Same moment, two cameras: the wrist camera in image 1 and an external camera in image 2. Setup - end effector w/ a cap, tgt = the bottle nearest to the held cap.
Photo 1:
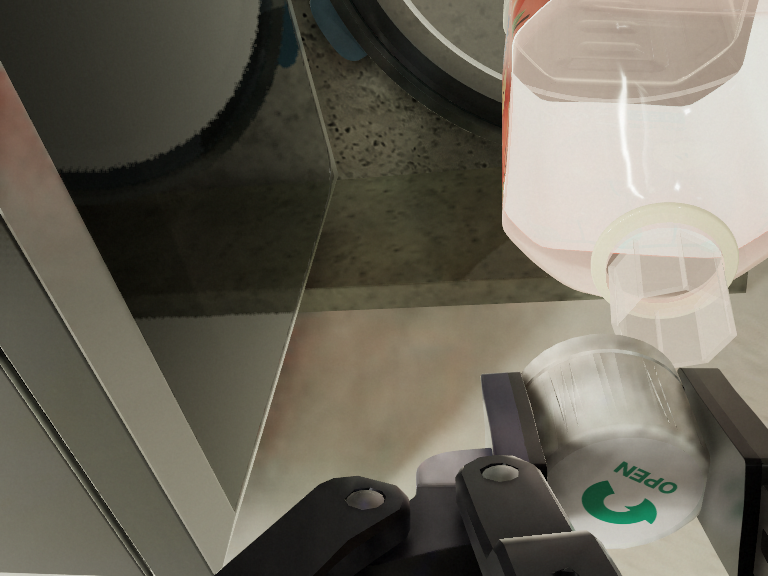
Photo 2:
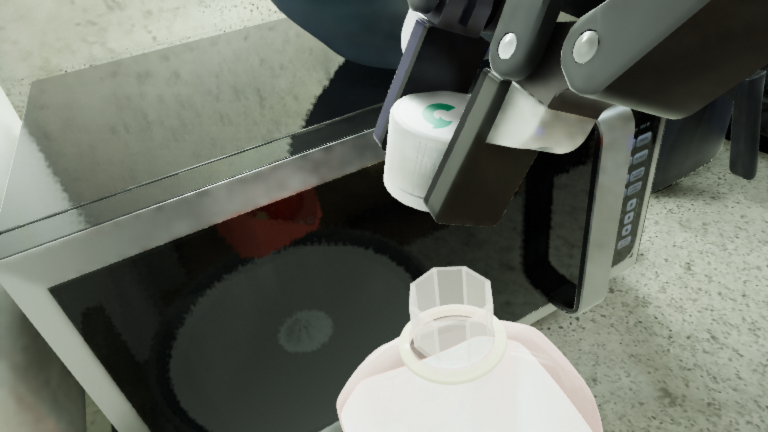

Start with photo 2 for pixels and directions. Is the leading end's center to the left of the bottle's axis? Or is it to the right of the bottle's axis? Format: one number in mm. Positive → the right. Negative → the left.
-1.0
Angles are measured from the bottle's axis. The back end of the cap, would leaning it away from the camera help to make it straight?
Yes
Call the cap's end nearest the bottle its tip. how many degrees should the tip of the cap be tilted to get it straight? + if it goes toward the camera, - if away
+3.6°
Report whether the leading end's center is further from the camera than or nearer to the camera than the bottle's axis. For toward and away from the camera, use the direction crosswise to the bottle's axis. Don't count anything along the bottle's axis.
Further
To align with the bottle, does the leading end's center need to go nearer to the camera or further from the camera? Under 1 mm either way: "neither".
Nearer
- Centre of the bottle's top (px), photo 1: (674, 329)
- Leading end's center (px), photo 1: (593, 398)
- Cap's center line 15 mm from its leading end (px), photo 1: (607, 457)
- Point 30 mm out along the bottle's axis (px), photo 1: (688, 445)
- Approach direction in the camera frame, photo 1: [0.14, -0.68, 0.72]
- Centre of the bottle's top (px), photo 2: (450, 294)
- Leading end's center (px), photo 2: (438, 183)
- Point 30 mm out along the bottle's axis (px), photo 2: (444, 209)
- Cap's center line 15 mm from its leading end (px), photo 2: (444, 138)
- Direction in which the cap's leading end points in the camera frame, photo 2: [-0.04, 0.77, 0.64]
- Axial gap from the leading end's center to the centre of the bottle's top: 26.0 mm
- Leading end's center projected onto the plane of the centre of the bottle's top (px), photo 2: (443, 252)
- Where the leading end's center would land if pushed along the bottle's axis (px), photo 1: (590, 301)
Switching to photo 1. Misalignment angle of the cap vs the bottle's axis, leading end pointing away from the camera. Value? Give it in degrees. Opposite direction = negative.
6.0
